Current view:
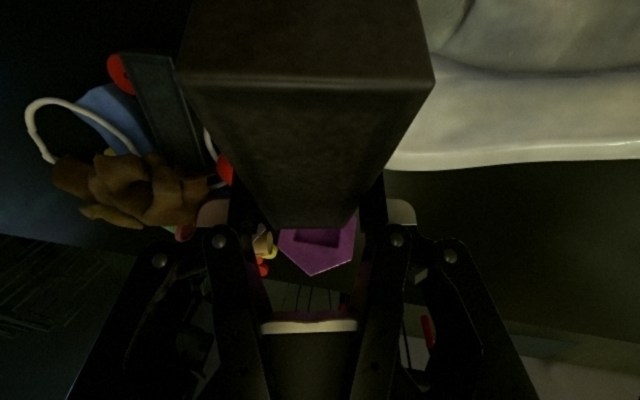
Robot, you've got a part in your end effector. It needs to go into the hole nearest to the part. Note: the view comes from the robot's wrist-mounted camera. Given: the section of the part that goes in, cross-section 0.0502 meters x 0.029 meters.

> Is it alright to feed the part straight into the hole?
No. Roll the part 10° clockwise, as seen from its rear end. Move the part 10.4 mm right and 8.5 mm up in the image. Then push it straight in.

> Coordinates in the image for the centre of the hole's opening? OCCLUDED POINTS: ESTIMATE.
[318, 231]

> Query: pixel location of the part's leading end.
[309, 209]

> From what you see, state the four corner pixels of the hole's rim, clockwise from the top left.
[298, 214], [342, 222], [338, 248], [292, 240]

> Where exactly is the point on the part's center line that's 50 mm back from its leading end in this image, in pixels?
[309, 180]

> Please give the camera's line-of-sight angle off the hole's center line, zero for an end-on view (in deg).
13°

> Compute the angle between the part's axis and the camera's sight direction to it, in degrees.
18°

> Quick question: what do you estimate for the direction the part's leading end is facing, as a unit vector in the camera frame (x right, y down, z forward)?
[-0.04, 0.34, 0.94]

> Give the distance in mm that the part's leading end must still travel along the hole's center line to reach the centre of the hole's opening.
Unclear from nearly end-on: roughly 98 to 126 mm. A side view would help.

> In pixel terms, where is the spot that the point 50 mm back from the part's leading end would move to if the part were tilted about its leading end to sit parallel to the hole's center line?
[309, 179]
